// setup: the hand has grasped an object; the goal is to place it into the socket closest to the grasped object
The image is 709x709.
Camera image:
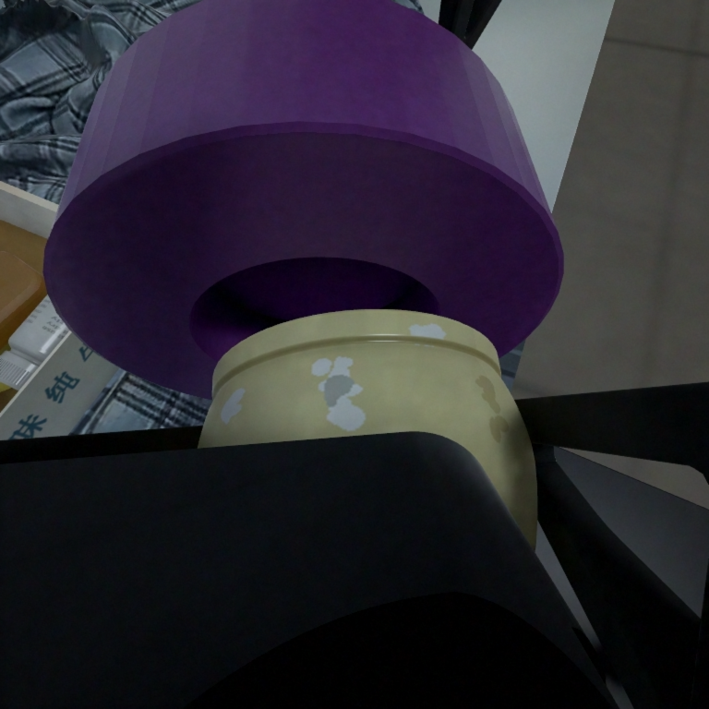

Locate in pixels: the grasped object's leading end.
(356, 379)
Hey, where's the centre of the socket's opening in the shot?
(319, 336)
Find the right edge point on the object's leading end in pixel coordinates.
(489, 371)
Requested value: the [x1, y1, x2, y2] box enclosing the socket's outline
[189, 257, 442, 382]
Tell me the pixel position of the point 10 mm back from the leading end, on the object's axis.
(359, 416)
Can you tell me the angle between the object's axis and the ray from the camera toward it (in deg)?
68
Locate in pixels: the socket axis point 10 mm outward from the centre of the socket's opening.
(320, 364)
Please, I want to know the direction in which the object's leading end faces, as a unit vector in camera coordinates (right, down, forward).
[-0.07, -0.90, 0.44]
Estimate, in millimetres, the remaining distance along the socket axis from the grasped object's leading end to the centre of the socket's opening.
22.7 mm
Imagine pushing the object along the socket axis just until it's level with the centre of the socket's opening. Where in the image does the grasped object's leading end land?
(350, 306)
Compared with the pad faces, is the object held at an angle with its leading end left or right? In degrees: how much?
0°
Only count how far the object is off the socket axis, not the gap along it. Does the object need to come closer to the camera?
No.
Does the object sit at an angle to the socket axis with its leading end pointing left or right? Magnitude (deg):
0°
